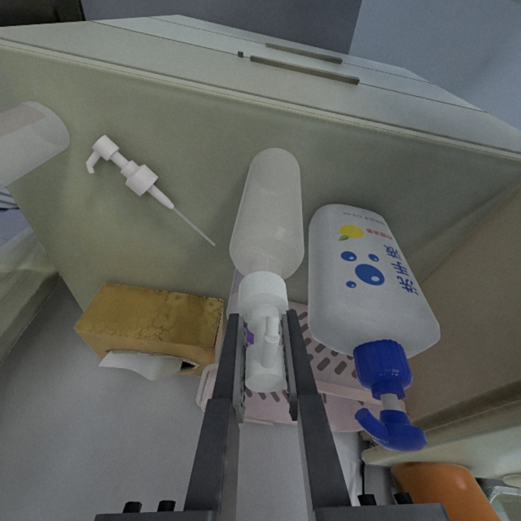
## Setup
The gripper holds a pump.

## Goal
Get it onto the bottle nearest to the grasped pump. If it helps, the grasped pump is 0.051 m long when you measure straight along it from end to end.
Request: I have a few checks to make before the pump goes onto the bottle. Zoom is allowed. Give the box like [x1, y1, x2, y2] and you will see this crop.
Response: [150, 230, 340, 420]
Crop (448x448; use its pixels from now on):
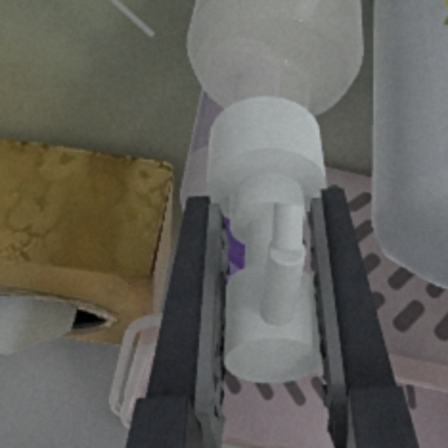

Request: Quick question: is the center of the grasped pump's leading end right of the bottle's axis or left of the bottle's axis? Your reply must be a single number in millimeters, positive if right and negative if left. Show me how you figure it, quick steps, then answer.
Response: Leading end at [264, 136], bottle at [270, 89]
Gap along the axis ≈ 14.1 mm
Pushed straight on, it lands at [269, 90]
Its miss has a component of 1.1 px left
Scale that way ≈ 4.1 px/mm
Offset = 1.1 / 4.1 = 0.3 mm
=> -0.3

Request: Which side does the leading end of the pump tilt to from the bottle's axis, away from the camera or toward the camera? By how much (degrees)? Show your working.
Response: If it were straight, the pump would be seen about 52° from end-on
It's seen about 43° from end-on
Its back end leans 52 - 43 = 9° toward the camera, so its leading end points away from the camera
=> 9° away

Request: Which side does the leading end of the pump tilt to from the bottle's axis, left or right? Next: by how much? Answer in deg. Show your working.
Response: Leading end at [264, 136]
50 mm back along its center line: [274, 353]
If it were straight, that would be at [240, 371]
The difference has a component of 31.5 px right
At about 6.11 px/mm, that's 31.5 / 6.11 = 5.2 mm
Its back end leans asin(5.2 / 50) = 6° that way, so its leading end points left
=> 6° left
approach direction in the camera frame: [0.09, -0.71, 0.70]
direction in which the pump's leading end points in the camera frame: [-0.03, -0.60, 0.80]
